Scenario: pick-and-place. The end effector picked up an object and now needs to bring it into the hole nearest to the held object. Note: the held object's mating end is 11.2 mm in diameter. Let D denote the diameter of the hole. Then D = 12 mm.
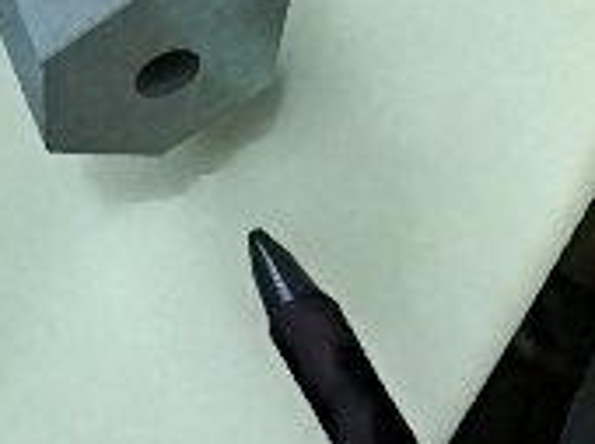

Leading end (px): [254, 233]
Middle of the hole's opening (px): [167, 74]
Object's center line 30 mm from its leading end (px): [347, 399]
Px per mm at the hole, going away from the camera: 3.4
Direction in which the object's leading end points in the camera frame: [-0.46, -0.76, 0.45]
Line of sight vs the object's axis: 63.8 degrees
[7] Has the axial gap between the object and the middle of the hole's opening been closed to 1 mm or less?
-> No
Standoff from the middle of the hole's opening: 31.8 mm
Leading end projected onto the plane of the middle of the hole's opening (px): [173, 79]
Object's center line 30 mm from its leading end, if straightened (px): [346, 402]
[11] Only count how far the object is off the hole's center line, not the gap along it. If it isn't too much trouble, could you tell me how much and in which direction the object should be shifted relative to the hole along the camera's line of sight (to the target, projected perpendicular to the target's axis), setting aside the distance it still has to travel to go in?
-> 2.2 mm toward the camera
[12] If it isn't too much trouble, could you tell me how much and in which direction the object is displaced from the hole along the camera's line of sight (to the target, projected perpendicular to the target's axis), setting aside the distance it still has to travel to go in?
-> 2.2 mm away from the camera
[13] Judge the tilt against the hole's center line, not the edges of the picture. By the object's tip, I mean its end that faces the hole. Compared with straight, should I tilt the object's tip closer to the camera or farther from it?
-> Closer to the camera.
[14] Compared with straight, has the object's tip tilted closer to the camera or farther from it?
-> Farther from the camera.
